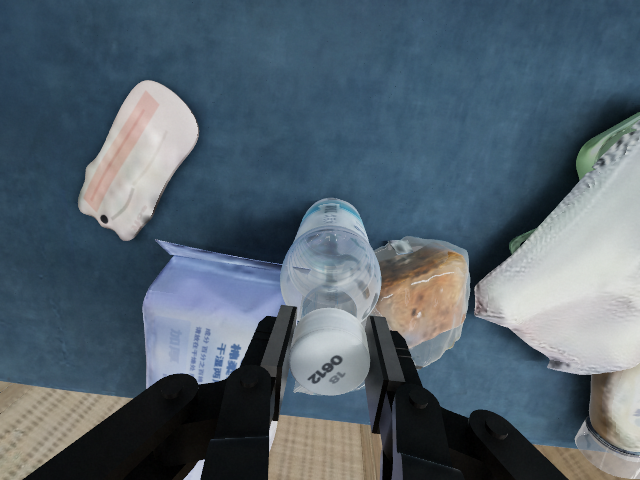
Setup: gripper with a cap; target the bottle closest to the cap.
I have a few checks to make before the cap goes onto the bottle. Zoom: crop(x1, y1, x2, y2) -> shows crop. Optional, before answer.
crop(280, 270, 400, 390)
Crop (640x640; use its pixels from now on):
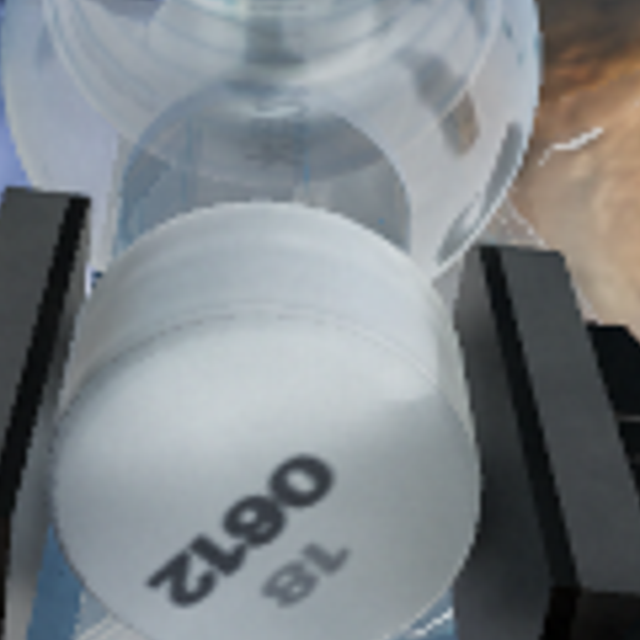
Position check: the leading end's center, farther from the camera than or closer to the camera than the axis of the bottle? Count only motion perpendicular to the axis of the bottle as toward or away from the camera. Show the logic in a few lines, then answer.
Leading end at (263, 362), bottle at (260, 316)
Gap along the axis ≈ 2.7 mm
Pushed straight on, it lands at (264, 340)
Its miss has a component of 24.3 px farther from the camera
Scale that way ≈ 10.5 px/mm
Offset = 24.3 / 10.5 = 2.3 mm
So: Farther
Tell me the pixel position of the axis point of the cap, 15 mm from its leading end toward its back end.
(261, 499)
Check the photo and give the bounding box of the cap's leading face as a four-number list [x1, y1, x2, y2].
[72, 193, 458, 518]
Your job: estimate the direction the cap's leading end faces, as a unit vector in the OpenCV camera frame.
[0.04, -0.32, 0.95]
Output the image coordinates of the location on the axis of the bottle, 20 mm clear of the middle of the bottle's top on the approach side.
(255, 497)
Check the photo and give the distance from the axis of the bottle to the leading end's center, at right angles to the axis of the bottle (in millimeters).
2.4 mm
